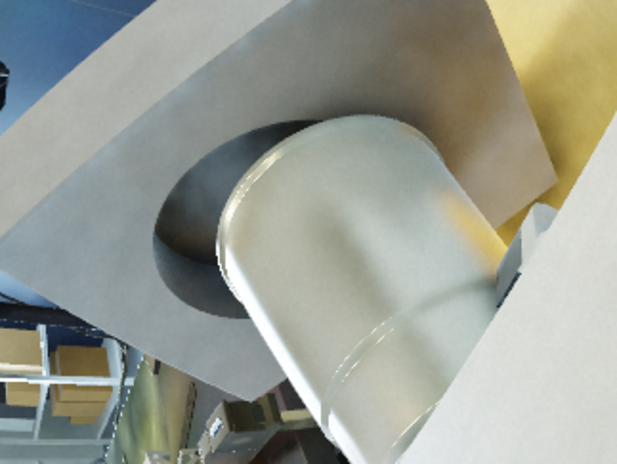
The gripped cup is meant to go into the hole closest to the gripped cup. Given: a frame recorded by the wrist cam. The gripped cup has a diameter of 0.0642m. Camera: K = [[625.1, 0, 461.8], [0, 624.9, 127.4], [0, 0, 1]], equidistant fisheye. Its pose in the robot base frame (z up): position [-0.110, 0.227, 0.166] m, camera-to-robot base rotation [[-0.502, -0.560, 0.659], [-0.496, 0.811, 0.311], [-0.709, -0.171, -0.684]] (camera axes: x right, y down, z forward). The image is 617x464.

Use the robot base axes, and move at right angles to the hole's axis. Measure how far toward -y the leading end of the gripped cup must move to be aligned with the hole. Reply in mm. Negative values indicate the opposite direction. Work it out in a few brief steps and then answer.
Move to the right ≈ -13.0 mm, along [0.00, -0.69, -0.73]
Move further from the camera ≈ -3.0 mm, along [0.00, 0.73, -0.69]
y: -13.0 × -0.69 + -3.0 × 0.73 = 6.8 mm
Final answer: -6.8

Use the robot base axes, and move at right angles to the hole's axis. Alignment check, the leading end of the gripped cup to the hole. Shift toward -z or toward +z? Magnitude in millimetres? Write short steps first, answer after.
Move to the right ≈ -13.0 mm, along [0.00, -0.69, -0.73]
Move further from the camera ≈ -3.0 mm, along [0.00, 0.73, -0.69]
z: -13.0 × -0.73 + -3.0 × -0.69 = 11.6 mm
Final answer: 11.6 mm +z

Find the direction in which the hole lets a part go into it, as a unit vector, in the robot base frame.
[1.00, 0.00, 0.00]

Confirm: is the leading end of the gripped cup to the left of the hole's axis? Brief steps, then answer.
Leading end at (338, 226), hole at (284, 231)
Gap along the axis ≈ 3.9 mm
Pushed straight in, it lands at (332, 215)
Its miss has a component of 50.1 px to the right
Scale that way ≈ 3.85 px/mm
Offset = 50.1 / 3.85 = 13.0 mm
Final answer: no

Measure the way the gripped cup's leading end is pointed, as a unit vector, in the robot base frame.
[0.99, 0.10, -0.03]

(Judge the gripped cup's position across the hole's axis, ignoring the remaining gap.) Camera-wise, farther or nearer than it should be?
Farther

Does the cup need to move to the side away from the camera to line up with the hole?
No

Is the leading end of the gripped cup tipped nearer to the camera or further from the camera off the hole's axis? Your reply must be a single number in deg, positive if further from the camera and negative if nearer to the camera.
5

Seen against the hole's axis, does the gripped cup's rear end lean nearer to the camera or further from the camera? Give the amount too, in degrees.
5° nearer

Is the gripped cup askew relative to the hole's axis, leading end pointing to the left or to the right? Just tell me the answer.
left

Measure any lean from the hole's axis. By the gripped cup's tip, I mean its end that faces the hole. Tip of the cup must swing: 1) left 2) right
2

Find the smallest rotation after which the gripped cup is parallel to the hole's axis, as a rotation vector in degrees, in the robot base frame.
[0, -2, -6]
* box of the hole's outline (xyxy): [152, 119, 403, 318]
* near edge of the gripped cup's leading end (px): (294, 131)
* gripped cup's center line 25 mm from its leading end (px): (380, 289)
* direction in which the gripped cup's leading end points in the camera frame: [-0.53, -0.47, 0.71]
